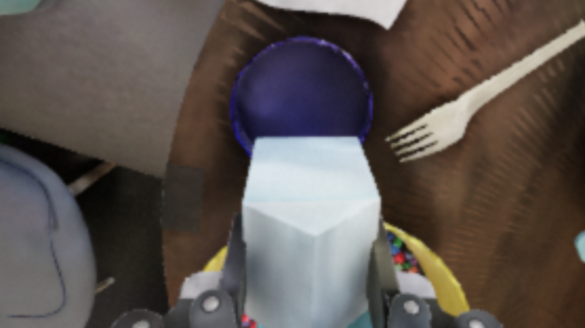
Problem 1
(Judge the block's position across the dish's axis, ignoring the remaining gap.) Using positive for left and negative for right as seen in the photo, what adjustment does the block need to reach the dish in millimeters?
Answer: +9 mm
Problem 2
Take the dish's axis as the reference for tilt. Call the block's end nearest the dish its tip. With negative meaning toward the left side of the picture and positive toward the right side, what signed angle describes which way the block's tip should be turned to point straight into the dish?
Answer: +7.1°
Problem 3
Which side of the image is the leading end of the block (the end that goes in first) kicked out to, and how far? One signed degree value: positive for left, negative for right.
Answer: 7.1°
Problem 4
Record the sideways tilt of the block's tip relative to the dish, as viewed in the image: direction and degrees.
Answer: Left, 7.1°
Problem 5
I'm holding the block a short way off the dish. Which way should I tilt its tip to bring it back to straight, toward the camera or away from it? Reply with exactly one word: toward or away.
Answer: away
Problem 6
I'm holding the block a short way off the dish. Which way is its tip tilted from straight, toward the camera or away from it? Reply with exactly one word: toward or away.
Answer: toward
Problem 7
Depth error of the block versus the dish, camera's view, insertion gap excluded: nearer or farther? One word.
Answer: farther
